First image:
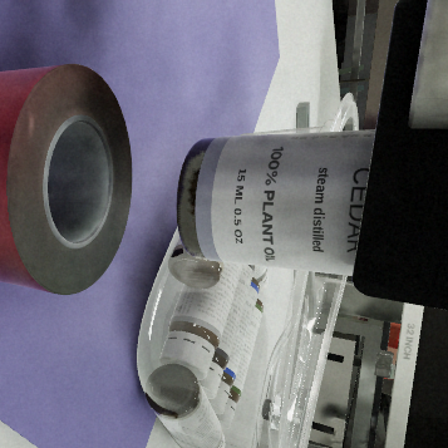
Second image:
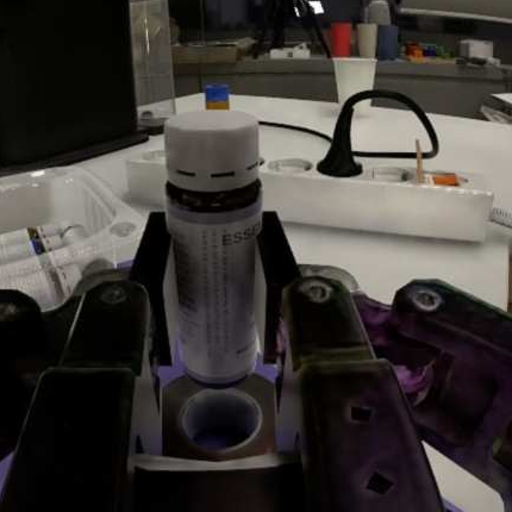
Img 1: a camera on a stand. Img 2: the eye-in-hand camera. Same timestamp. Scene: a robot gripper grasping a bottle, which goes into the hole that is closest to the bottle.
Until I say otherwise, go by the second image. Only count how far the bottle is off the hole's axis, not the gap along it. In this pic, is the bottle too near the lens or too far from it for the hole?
Too far

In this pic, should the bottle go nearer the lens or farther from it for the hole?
Nearer
